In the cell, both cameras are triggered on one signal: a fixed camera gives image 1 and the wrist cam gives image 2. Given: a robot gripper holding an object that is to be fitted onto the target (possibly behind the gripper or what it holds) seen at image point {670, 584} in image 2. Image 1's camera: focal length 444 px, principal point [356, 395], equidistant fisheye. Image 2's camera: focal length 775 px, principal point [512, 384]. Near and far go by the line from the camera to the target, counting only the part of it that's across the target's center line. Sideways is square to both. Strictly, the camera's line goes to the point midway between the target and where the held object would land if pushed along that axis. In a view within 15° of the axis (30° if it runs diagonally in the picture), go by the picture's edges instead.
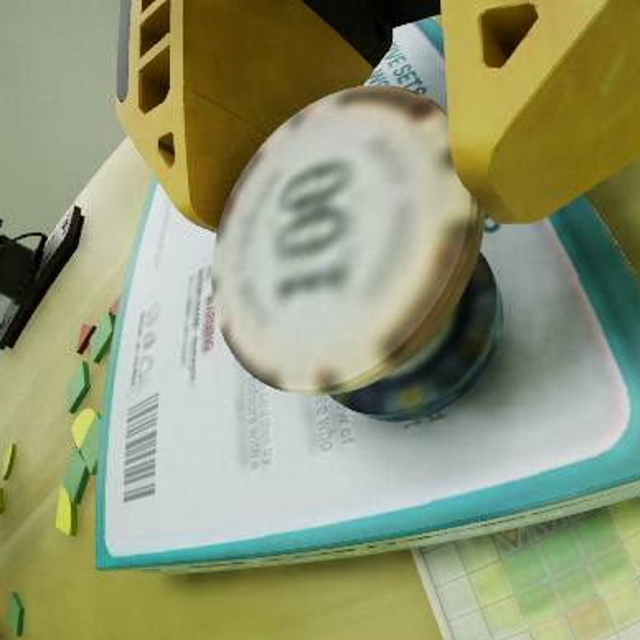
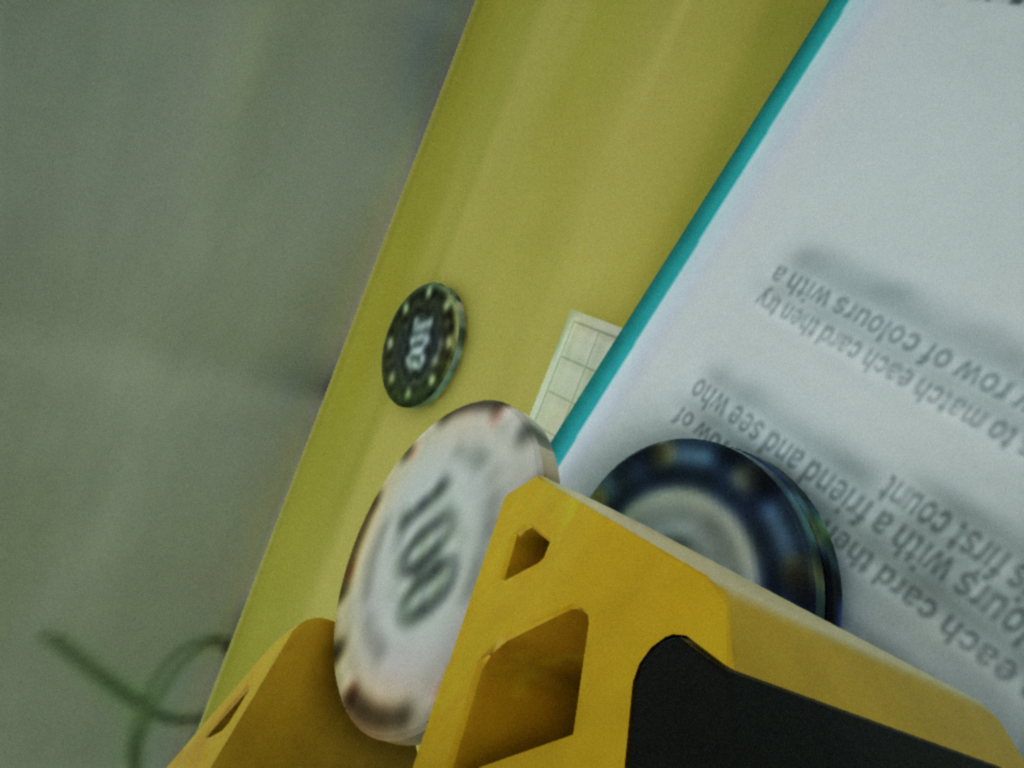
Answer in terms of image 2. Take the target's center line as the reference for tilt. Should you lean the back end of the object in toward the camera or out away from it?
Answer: toward
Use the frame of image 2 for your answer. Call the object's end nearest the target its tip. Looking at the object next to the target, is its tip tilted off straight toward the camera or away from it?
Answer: Its tip is tilted off toward the camera.
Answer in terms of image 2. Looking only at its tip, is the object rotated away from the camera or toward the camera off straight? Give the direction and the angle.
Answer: Toward the camera, 6°
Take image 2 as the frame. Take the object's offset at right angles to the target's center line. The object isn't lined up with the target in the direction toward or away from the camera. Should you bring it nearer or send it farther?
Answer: Nearer
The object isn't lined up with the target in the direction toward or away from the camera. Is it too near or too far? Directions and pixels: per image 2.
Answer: Too far
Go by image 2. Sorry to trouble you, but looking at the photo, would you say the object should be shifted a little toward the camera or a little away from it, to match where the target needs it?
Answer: toward
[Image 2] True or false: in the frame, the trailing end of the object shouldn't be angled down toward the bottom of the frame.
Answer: False
